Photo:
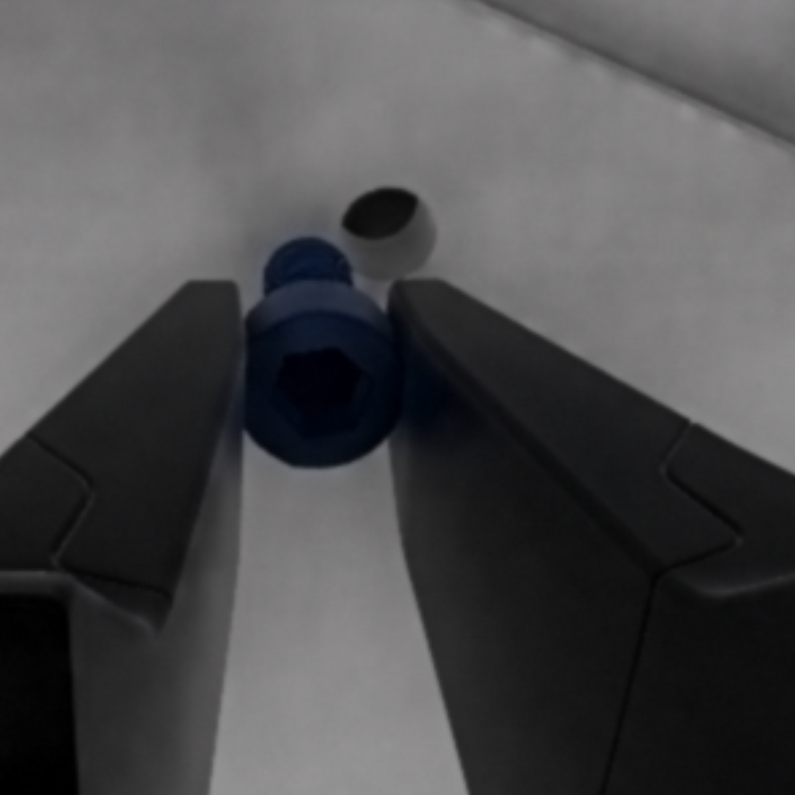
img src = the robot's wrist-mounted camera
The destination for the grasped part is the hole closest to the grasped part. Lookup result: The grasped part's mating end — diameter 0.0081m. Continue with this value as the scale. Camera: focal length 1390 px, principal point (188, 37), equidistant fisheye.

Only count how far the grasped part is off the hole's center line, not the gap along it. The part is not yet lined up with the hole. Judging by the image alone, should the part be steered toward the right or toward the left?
Toward the right
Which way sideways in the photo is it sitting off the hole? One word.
left
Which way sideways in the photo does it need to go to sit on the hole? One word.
right
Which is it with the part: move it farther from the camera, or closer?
Move it closer to the camera, 1.4 mm.
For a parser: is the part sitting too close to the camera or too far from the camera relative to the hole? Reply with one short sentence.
It is too far from the camera.
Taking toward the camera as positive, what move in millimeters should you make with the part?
1.4 mm
